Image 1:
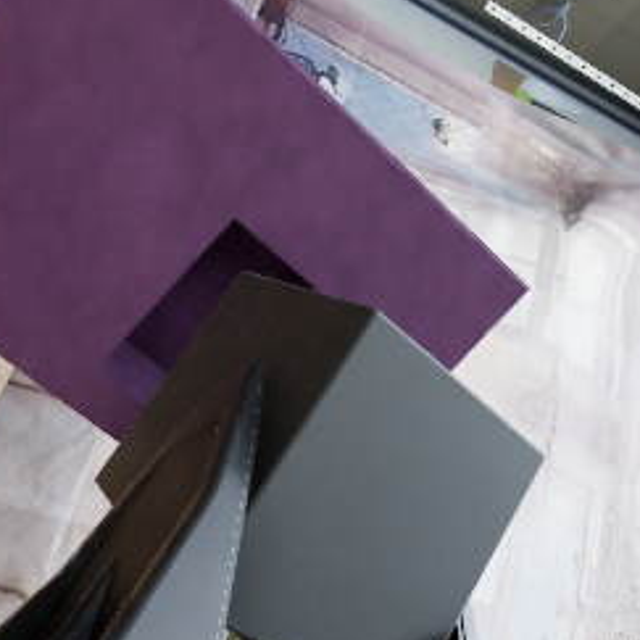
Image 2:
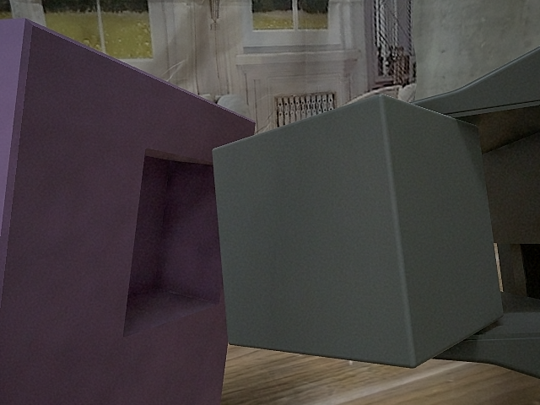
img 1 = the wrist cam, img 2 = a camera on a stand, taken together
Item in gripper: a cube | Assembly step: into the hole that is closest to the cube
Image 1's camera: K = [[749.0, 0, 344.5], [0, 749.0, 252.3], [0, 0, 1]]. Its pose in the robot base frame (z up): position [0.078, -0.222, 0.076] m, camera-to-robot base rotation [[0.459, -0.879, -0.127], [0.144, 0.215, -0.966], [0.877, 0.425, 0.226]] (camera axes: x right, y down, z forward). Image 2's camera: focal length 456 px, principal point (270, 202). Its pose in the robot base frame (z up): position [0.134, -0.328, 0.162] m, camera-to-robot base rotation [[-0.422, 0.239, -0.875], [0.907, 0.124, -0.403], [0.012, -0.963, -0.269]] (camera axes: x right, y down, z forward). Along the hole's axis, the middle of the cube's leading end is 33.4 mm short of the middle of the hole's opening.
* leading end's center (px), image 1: (258, 428)
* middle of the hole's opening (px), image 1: (243, 358)
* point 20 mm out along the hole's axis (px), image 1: (244, 387)
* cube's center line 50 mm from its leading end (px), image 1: (386, 516)
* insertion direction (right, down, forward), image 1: [-0.14, -0.22, 0.97]
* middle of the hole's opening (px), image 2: (188, 239)
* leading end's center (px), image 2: (284, 239)
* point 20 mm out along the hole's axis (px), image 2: (241, 249)
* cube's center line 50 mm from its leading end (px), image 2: (444, 223)
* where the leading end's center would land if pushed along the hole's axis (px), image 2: (192, 223)
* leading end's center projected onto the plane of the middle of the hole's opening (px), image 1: (254, 373)
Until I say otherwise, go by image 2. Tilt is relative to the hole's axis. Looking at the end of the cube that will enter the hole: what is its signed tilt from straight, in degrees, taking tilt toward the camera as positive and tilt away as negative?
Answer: -21.8°
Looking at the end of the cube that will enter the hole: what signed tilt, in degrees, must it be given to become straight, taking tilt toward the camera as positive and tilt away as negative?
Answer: 21.8°
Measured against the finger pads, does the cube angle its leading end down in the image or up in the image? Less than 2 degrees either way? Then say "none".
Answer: none
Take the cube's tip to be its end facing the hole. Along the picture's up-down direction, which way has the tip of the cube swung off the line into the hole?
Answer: Downward
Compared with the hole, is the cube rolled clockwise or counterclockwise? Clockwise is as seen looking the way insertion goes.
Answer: counterclockwise
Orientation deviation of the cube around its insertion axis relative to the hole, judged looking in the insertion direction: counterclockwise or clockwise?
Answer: counterclockwise
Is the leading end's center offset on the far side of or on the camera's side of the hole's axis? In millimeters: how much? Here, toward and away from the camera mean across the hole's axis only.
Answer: far side, 1 mm
